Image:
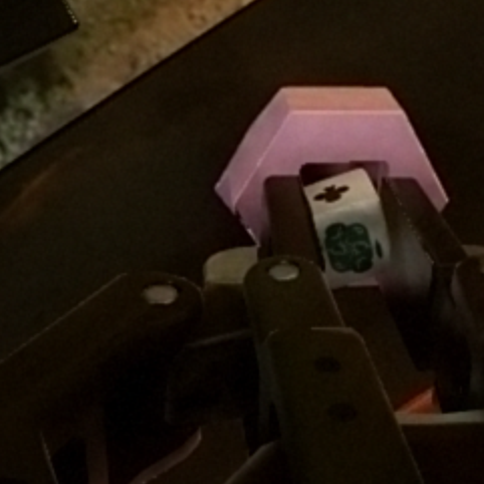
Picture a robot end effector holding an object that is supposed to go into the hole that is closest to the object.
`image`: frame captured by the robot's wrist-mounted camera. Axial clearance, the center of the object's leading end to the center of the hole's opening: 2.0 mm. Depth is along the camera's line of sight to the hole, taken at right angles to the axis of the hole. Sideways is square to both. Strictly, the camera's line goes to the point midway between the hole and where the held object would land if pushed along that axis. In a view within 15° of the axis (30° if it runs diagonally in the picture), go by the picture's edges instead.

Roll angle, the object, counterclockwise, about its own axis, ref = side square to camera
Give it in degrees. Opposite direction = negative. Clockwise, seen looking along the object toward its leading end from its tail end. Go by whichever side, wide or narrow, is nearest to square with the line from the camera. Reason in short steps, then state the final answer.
Across its leading end, its midline runs from (297, 224) to (373, 201)
Square to the camera, that would run from (298, 225) to (372, 199)
So it's rolled about 2° clockwise
Answer: -2
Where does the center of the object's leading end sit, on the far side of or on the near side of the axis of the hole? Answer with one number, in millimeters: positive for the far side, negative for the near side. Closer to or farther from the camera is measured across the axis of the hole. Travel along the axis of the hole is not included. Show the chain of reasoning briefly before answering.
Leading end at (335, 212), hole at (342, 203)
Gap along the axis ≈ 2.0 mm
Pushed straight in, it lands at (334, 208)
Its miss has a component of 1.5 px to the far side
Scale that way ≈ 4.4 px/mm
Offset = 1.5 / 4.4 = 0.3 mm
Answer: 0.3
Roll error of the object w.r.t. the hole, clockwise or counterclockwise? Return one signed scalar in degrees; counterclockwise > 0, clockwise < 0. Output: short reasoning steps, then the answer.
Across its leading end, its midline runs from (297, 224) to (373, 201)
Matched to the hole, that would run from (296, 213) to (374, 212)
So it's rolled about 18° counterclockwise
Answer: 18
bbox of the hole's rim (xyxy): [296, 160, 389, 245]
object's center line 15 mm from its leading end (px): (347, 246)
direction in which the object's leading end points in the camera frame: [-0.01, -0.36, 0.93]
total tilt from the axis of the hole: 1°
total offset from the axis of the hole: 2.1 mm
